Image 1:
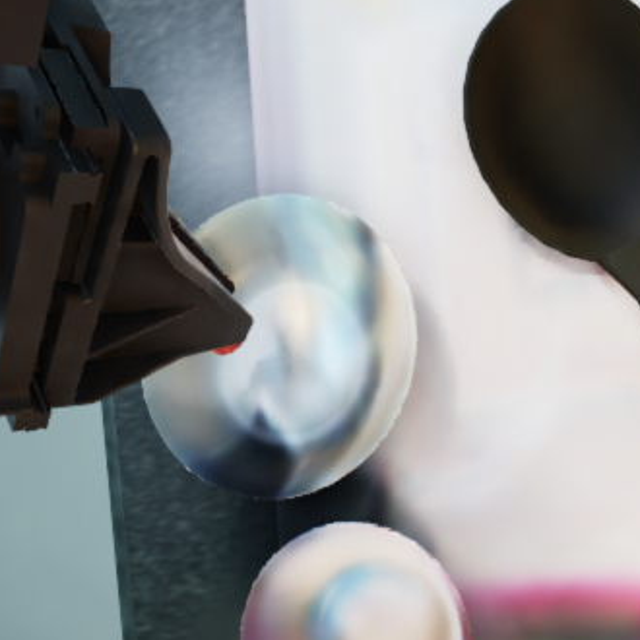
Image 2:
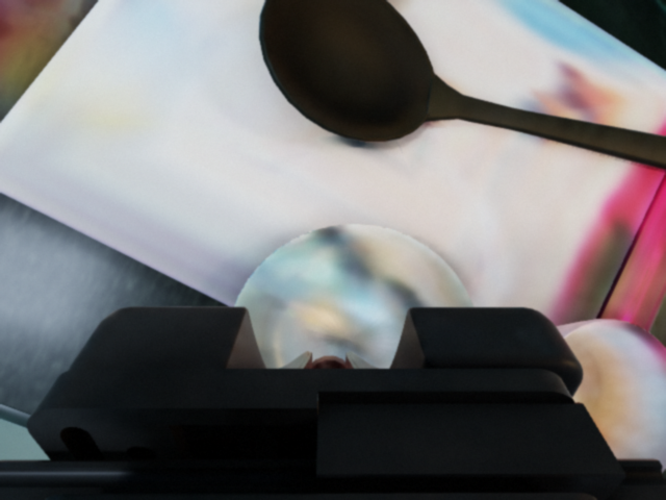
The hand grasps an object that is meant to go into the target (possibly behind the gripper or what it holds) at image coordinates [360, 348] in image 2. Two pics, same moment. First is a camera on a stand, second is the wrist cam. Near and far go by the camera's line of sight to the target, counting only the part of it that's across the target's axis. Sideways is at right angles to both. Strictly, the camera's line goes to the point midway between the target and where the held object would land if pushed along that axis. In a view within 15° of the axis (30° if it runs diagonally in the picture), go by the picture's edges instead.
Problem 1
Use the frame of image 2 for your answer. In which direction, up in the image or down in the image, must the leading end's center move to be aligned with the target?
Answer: up
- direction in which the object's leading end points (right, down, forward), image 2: [-0.14, 0.09, 0.99]
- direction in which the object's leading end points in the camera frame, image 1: [0.27, 0.13, 0.95]
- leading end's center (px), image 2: [328, 379]
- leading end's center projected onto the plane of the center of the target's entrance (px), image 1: [228, 331]
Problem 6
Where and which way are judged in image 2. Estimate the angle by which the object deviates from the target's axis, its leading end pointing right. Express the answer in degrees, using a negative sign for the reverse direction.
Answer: 0.9
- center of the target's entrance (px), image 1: [271, 343]
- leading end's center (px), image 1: [224, 329]
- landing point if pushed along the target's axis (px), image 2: [327, 377]
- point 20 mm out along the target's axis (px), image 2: [372, 359]
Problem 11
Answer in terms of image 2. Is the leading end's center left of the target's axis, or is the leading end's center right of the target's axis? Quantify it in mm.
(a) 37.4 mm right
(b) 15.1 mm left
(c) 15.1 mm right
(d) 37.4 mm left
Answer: b
